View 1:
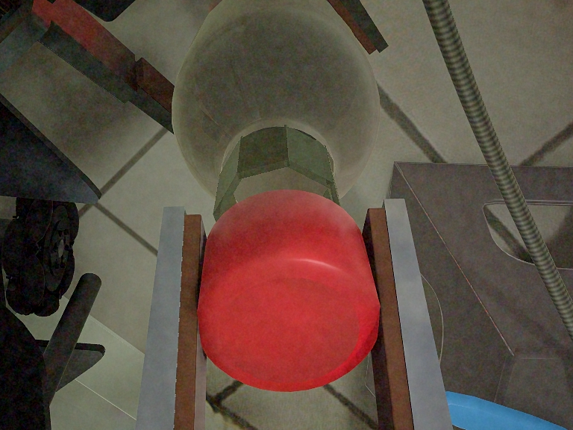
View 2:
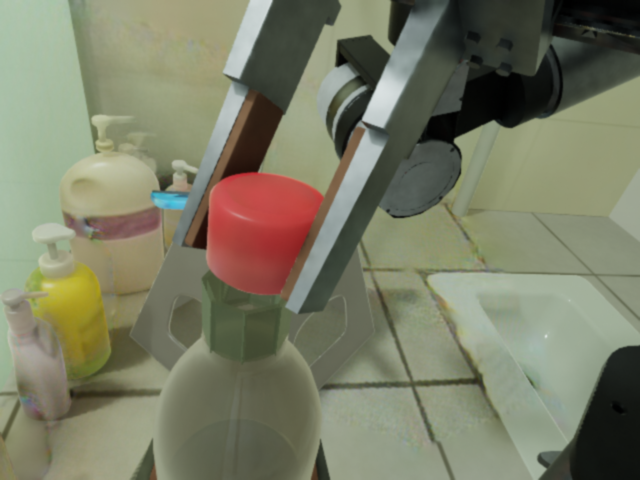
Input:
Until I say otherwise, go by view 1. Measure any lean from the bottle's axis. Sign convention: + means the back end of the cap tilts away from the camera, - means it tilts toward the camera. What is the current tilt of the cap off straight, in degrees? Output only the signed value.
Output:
+4

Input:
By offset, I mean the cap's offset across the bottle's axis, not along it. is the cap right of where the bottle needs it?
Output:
yes

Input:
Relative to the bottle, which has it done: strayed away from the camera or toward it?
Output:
away
